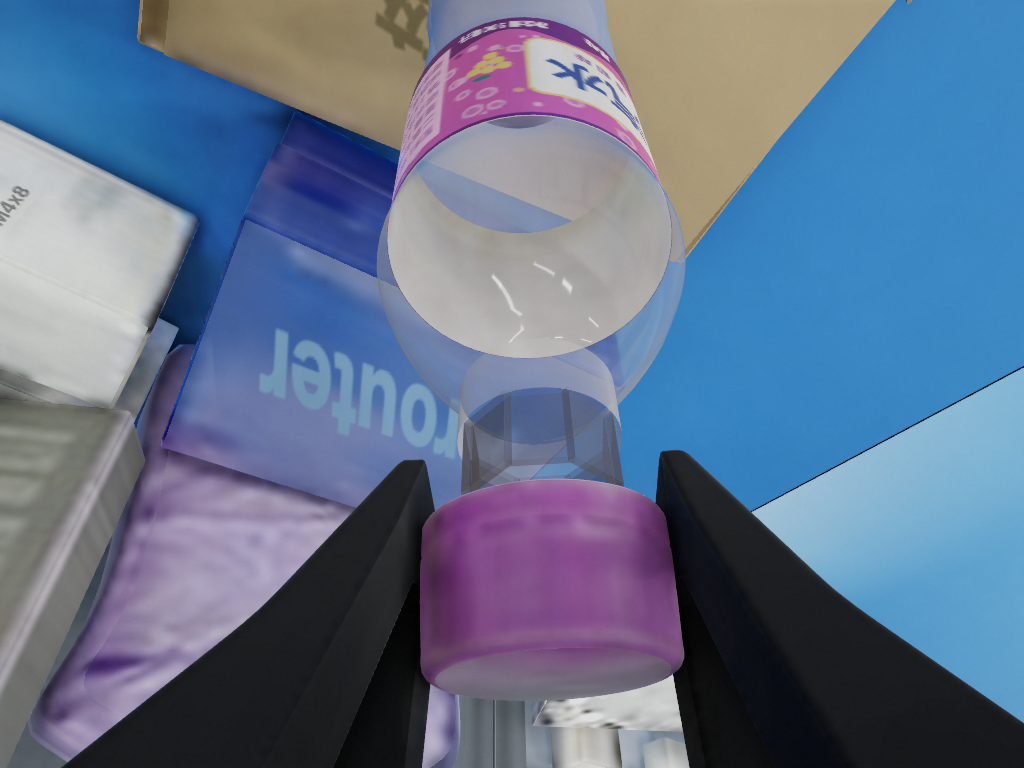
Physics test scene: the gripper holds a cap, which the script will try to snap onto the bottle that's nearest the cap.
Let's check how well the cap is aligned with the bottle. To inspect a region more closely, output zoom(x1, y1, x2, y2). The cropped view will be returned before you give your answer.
zoom(250, 268, 750, 768)
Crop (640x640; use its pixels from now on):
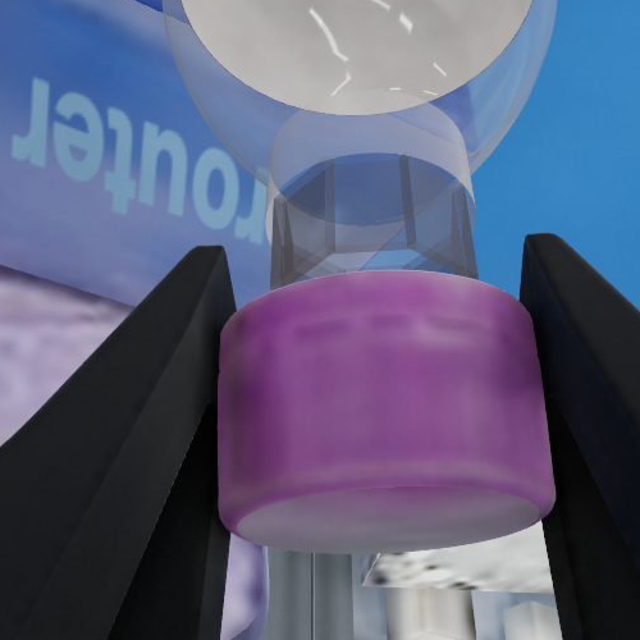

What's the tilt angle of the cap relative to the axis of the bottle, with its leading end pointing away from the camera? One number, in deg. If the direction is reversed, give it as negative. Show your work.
If it were straight, the cap would be seen about 58° from end-on
It's seen about 68° from end-on
Its tail end leans 68 - 58 = 10° farther from the camera, so its leading end points closer to the camera
So: -10

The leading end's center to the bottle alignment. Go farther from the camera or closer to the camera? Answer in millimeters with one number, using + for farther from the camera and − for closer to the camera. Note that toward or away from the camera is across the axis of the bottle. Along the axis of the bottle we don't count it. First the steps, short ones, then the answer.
Leading end at (375, 338), bottle at (375, 306)
Gap along the axis ≈ 10.9 mm
Pushed straight on, it lands at (370, 249)
Its miss has a component of 57.0 px closer to the camera
Scale that way ≈ 5.37 px/mm
Offset = 57.0 / 5.37 = 10.6 mm
So: 10.6

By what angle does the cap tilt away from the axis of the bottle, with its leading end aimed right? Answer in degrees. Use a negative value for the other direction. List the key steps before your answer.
Leading end at (375, 338)
10 mm back along its center line: (382, 442)
If it were straight, that would be at (381, 435)
The difference has a component of 0.7 px right
At about 11.12 px/mm, that's 0.7 / 11.12 = 0.1 mm
Its tail end leans asin(0.1 / 10) = 1° that way, so its leading end points left
So: -1
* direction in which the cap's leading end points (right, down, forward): [-0.04, -0.82, 0.57]
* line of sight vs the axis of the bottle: 56°
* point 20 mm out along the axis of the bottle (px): (385, 476)
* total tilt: 10°
